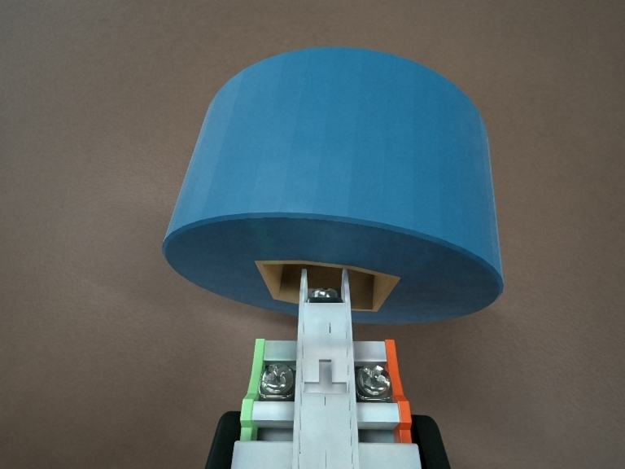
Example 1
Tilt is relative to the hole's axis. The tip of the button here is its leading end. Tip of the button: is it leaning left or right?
Left.

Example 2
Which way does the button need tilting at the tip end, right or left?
Right

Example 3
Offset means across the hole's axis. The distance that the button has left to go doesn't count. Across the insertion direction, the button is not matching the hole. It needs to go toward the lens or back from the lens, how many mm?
Back from the lens, 8 mm.

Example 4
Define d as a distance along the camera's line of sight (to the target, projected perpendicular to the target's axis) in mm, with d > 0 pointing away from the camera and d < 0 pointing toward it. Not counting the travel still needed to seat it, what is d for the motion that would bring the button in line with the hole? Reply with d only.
8

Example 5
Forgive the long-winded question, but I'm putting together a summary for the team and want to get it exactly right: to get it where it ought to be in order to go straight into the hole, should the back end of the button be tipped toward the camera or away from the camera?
Away

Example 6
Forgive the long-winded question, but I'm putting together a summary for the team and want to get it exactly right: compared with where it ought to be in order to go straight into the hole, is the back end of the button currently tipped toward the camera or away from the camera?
Toward

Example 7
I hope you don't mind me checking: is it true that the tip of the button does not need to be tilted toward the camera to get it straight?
No
